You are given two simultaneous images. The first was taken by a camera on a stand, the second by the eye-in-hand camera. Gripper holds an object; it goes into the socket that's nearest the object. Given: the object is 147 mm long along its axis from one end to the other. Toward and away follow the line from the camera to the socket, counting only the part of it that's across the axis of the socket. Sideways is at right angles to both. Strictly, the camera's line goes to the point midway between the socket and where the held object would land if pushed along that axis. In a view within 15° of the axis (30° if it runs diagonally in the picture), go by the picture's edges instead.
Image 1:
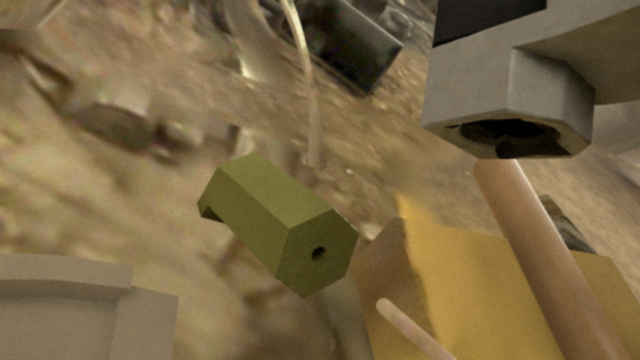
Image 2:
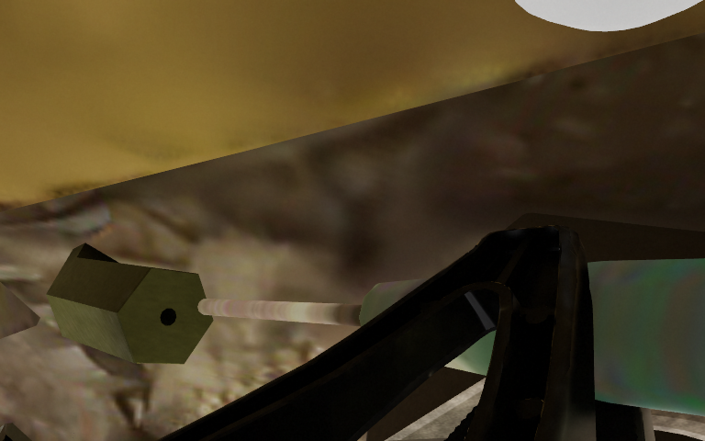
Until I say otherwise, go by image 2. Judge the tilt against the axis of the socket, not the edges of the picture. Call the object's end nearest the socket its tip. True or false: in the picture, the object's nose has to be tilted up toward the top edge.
True
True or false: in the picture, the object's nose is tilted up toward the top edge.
False
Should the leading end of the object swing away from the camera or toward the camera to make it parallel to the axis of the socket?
toward
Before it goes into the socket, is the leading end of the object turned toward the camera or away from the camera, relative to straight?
away
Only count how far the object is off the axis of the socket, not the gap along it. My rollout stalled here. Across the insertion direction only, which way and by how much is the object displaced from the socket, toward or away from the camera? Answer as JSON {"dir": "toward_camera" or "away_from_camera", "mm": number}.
{"dir": "toward_camera", "mm": 4.5}
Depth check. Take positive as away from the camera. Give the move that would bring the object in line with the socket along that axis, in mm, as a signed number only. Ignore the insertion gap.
+4.5
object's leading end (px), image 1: [378, 301]
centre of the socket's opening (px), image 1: [318, 254]
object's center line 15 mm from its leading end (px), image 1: [418, 336]
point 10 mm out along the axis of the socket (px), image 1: [337, 270]
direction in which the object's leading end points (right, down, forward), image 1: [-0.56, -0.40, 0.73]
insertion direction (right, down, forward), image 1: [-0.52, -0.35, 0.78]
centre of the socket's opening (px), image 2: [168, 316]
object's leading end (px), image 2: [201, 306]
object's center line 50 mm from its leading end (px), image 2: [339, 314]
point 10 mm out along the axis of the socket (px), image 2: [187, 321]
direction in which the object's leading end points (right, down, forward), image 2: [-0.68, 0.07, 0.73]
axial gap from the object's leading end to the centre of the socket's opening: 22.3 mm
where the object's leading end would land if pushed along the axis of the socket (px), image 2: [157, 297]
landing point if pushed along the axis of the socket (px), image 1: [332, 261]
